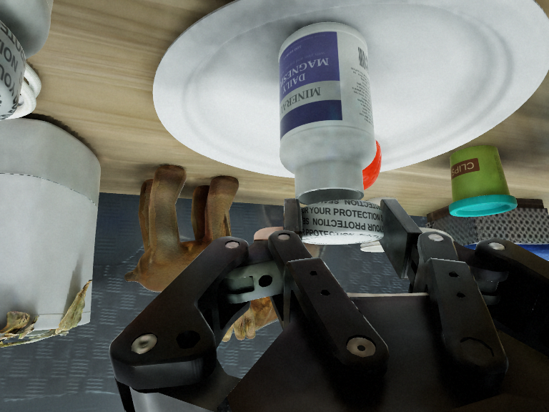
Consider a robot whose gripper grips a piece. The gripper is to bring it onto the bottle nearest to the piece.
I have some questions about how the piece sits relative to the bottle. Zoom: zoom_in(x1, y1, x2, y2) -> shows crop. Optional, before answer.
zoom_in(270, 150, 430, 310)
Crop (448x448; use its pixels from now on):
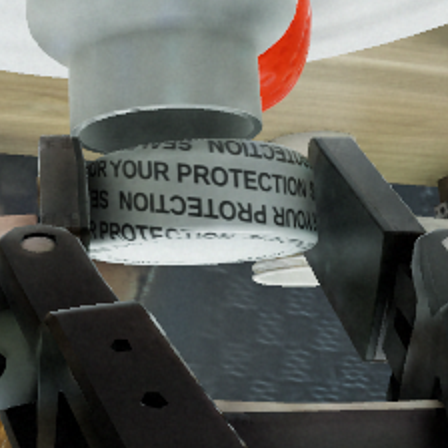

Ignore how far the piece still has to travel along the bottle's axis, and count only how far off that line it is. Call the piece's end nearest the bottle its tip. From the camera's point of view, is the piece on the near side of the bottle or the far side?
The far side.

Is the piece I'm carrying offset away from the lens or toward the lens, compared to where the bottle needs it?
It's offset away from the lens.

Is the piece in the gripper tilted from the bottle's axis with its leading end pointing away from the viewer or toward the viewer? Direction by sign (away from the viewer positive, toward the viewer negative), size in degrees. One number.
-2

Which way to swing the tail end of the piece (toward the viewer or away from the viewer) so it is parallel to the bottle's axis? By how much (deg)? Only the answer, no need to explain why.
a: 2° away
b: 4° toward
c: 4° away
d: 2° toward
d
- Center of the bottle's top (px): (165, 134)
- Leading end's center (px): (192, 164)
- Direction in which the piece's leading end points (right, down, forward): [-0.01, -0.97, 0.23]
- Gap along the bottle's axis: 3.5 mm
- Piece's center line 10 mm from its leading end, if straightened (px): (195, 221)
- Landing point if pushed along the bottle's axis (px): (191, 144)
